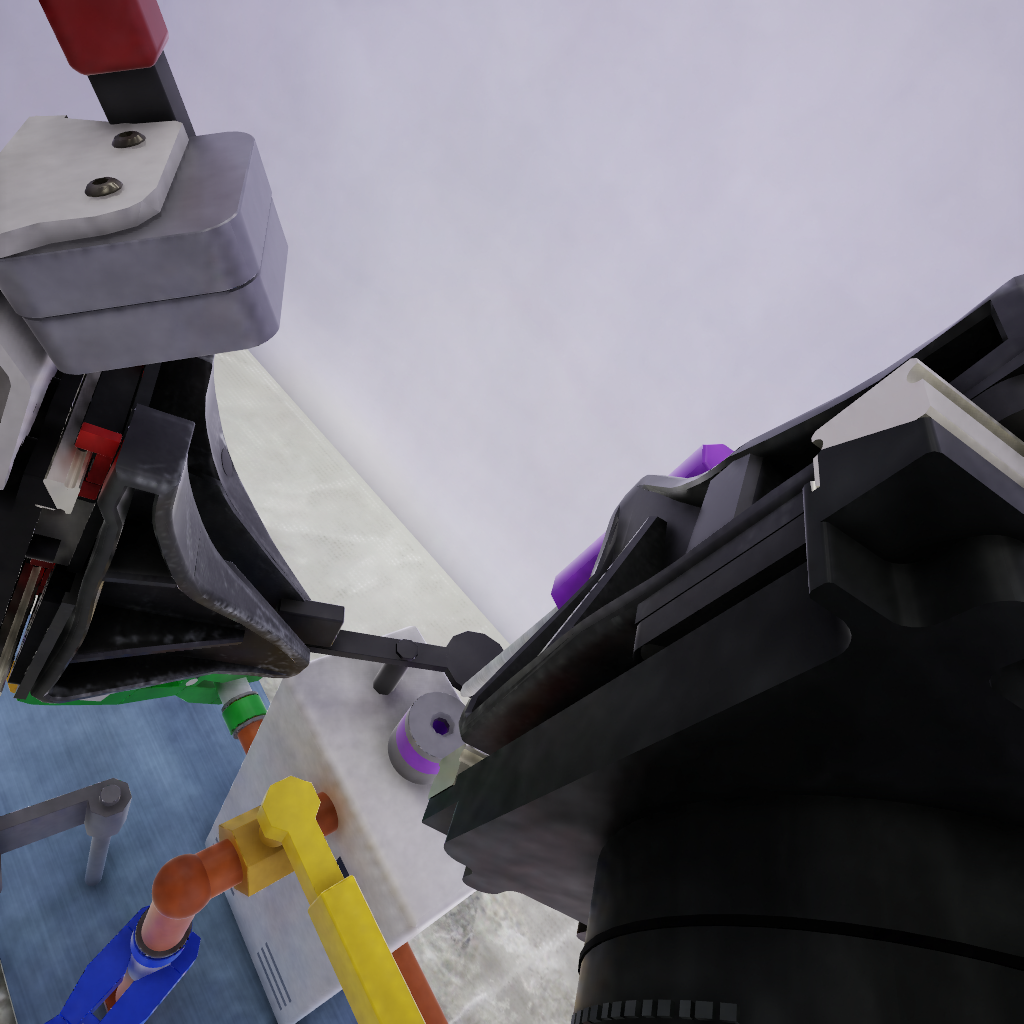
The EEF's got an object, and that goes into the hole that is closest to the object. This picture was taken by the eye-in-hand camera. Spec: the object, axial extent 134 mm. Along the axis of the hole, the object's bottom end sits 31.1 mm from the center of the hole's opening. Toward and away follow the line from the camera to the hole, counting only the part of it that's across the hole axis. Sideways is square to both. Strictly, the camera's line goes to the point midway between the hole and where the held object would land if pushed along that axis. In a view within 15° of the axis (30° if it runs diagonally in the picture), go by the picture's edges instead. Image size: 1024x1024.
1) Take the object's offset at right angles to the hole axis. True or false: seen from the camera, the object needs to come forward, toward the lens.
False

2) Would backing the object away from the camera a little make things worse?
No

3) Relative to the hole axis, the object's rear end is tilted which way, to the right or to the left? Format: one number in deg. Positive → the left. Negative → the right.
-7

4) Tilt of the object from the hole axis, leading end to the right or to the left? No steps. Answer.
Left

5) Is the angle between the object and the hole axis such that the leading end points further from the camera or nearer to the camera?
Further
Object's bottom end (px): [463, 693]
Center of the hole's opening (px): [442, 724]
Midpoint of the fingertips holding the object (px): [698, 494]
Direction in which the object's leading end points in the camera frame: [-0.51, 0.55, 0.66]
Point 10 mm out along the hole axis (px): [452, 712]
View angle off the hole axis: 34°
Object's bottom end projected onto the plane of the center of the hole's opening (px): [431, 732]
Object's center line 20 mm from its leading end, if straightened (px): [486, 665]
